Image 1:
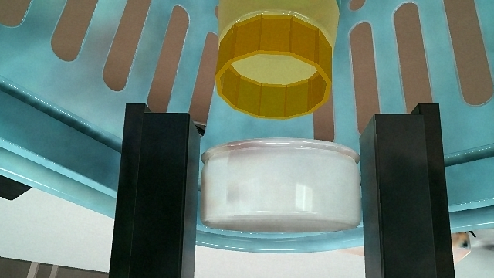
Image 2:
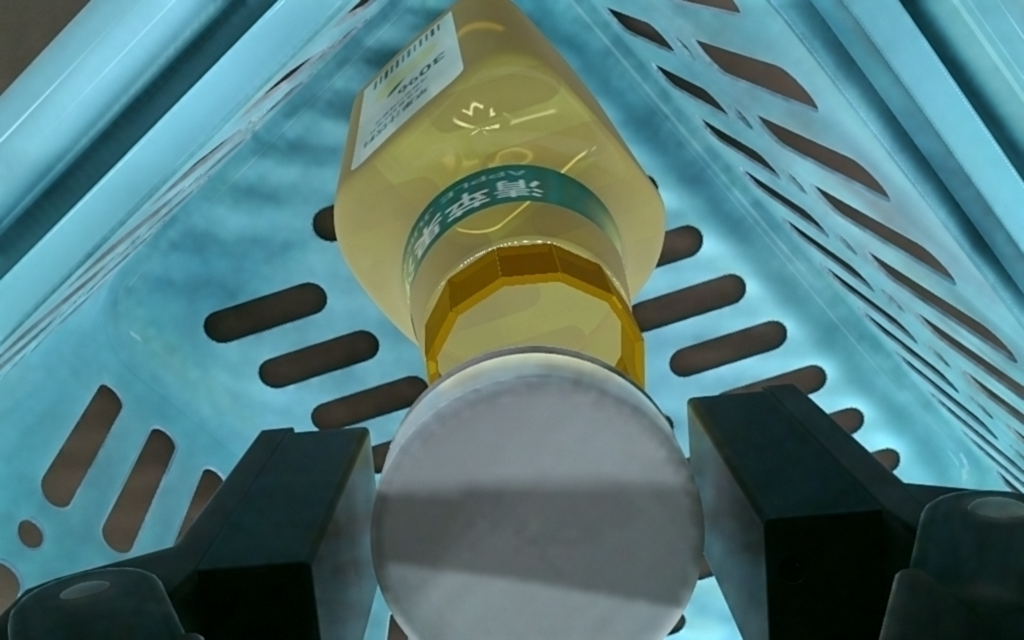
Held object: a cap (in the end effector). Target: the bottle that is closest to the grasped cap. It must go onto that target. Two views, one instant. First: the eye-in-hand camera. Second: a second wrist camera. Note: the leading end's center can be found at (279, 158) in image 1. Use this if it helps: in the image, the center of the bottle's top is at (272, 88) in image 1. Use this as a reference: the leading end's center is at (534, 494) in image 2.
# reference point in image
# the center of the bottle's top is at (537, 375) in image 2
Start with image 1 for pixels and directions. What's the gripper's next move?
Tilt the cap's rear end 3.6° left and 14.7° closer to the camera, pivoting on its leading end. Move the cap 3 mm left and 4 mm farther from the camera. Then guide it straight on.
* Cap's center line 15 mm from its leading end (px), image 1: (279, 218)
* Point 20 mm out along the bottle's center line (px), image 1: (268, 150)
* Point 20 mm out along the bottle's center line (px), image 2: (552, 444)
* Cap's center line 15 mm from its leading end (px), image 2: (537, 536)
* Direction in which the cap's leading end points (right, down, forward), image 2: [0.00, -0.16, 0.99]
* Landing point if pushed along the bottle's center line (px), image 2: (517, 404)
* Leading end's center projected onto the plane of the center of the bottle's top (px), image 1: (284, 79)
